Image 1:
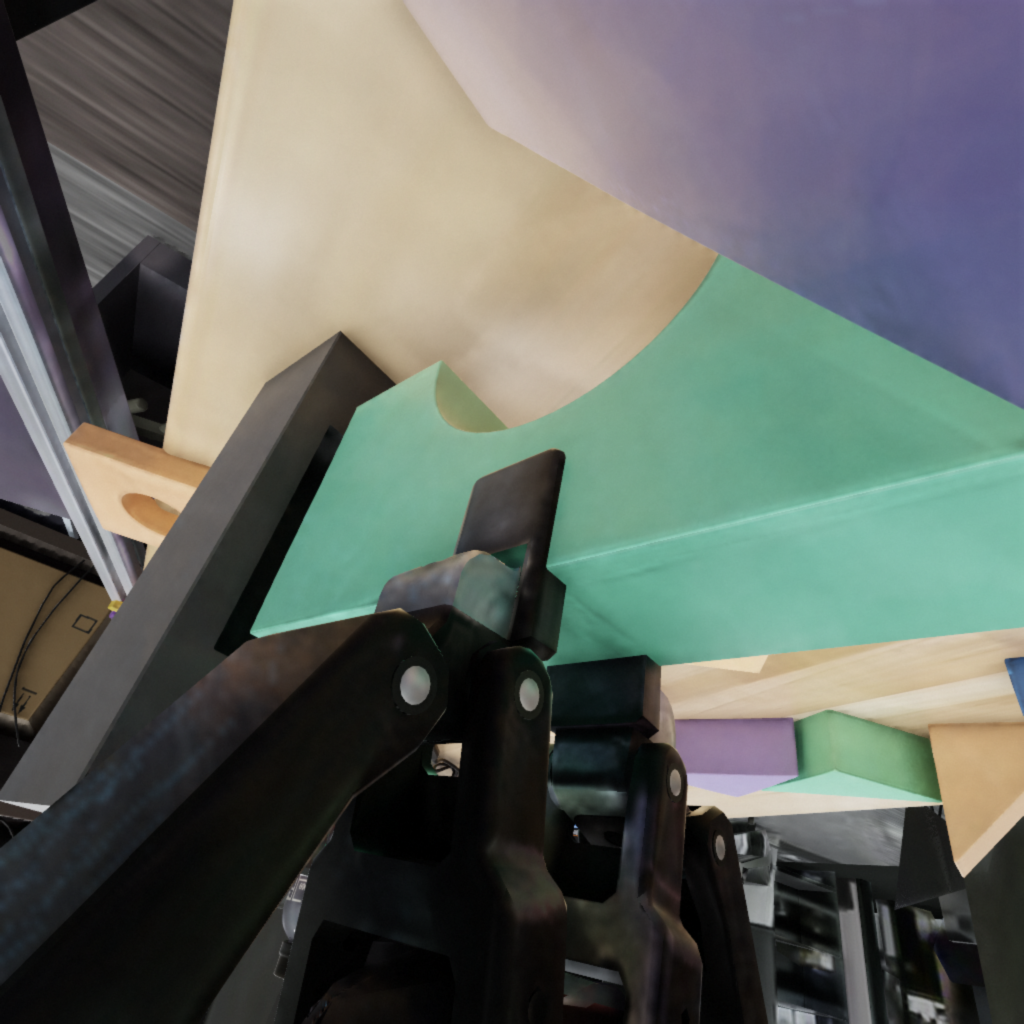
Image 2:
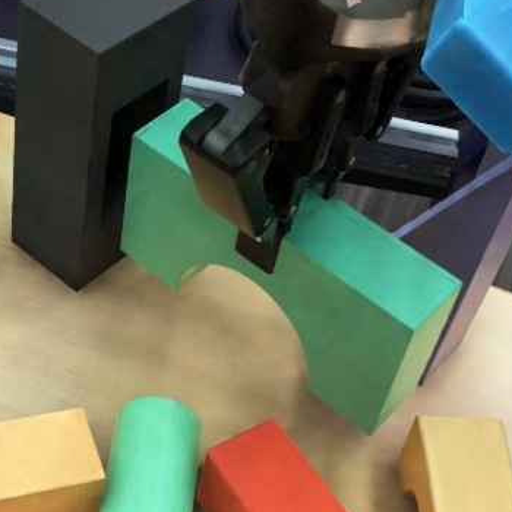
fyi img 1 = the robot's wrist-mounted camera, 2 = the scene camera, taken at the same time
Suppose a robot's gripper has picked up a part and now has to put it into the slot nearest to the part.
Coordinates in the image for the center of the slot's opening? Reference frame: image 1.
(331,556)
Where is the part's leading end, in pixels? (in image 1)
(360,540)
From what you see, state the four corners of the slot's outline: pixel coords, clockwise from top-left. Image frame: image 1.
(330,424), (413,493), (333,708), (212,648)
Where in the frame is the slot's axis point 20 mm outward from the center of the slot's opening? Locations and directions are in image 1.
(375,542)
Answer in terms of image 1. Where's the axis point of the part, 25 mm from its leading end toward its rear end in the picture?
(421,520)
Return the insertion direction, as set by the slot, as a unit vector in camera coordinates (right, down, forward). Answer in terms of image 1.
[-0.78, 0.25, 0.58]
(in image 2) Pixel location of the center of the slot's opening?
(133,158)
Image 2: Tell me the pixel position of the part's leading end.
(151,175)
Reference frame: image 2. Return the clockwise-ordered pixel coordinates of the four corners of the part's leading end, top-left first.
(131,132), (186,96), (169,212), (118,249)
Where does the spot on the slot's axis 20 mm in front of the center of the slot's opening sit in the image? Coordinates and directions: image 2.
(164,180)
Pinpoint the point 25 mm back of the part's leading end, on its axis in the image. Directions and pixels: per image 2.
(191,203)
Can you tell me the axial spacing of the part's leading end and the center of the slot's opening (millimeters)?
12.1
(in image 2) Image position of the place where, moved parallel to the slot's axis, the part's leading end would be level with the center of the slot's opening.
(132,162)
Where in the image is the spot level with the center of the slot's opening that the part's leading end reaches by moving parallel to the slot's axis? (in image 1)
(334,549)
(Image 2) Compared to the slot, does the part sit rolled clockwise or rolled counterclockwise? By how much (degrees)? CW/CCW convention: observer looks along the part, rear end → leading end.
1° counterclockwise
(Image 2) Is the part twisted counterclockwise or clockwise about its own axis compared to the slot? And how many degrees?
1° counterclockwise
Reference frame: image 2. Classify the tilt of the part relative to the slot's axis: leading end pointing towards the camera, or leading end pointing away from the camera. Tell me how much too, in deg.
0°
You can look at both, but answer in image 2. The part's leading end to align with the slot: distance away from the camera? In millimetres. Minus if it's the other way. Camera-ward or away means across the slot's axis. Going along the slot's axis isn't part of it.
-2.0
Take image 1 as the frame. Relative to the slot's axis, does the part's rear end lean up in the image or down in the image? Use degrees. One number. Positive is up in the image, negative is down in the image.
0
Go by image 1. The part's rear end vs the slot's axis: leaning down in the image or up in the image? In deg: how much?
0°
